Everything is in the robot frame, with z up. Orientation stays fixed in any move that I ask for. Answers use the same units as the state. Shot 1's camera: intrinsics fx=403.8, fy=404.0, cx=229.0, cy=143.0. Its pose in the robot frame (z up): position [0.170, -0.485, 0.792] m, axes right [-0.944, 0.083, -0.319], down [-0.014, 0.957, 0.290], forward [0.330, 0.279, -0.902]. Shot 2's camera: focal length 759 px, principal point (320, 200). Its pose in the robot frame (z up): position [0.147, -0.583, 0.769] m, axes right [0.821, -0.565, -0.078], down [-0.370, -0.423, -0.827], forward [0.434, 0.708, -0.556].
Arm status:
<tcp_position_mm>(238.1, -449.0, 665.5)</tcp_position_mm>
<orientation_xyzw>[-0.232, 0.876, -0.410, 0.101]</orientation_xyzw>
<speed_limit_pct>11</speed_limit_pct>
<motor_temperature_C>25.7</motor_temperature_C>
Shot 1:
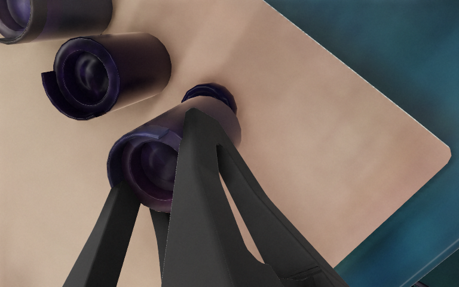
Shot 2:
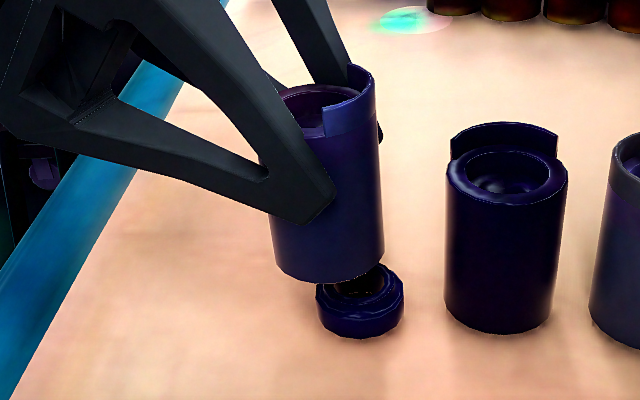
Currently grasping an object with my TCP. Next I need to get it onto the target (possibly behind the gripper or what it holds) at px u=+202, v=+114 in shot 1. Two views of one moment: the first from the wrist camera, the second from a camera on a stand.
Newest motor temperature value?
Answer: 25.7 C

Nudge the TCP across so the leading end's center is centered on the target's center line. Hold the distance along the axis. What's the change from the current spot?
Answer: (5.5, -5.1, 0.0)
